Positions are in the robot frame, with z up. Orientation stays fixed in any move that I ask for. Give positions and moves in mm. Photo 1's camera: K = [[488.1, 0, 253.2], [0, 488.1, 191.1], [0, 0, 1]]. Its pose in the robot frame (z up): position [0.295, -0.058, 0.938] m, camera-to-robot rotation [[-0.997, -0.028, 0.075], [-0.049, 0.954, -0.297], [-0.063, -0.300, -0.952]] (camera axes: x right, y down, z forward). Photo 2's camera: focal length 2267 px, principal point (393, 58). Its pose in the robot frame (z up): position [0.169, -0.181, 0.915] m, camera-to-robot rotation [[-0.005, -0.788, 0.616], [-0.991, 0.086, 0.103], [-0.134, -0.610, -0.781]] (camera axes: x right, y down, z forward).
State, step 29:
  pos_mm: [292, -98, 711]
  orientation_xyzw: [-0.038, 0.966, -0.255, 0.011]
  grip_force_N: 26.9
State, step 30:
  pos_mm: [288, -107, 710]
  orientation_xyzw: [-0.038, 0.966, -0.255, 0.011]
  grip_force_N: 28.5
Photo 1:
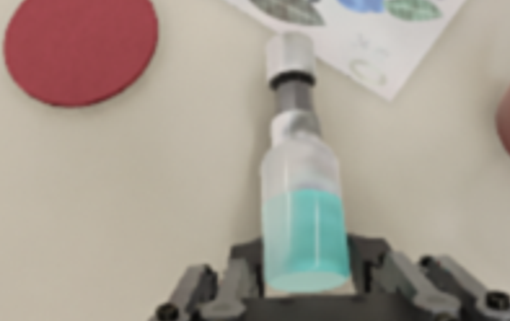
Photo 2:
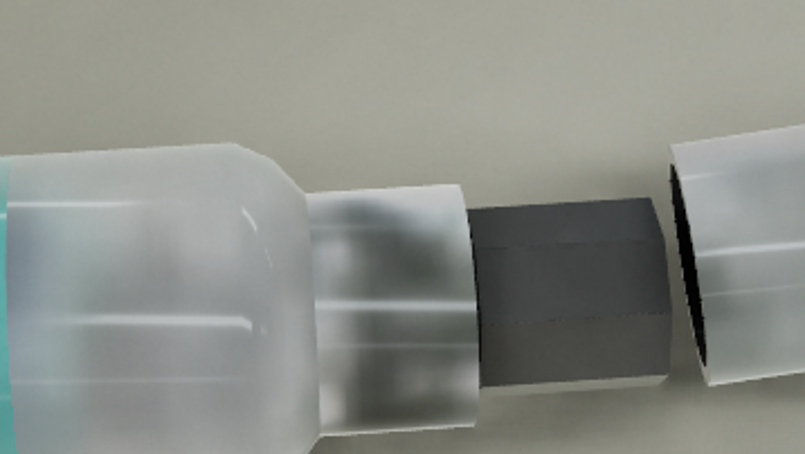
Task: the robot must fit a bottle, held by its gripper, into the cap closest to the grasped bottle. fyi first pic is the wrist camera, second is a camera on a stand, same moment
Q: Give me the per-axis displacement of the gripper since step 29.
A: [-4, -9, -1]
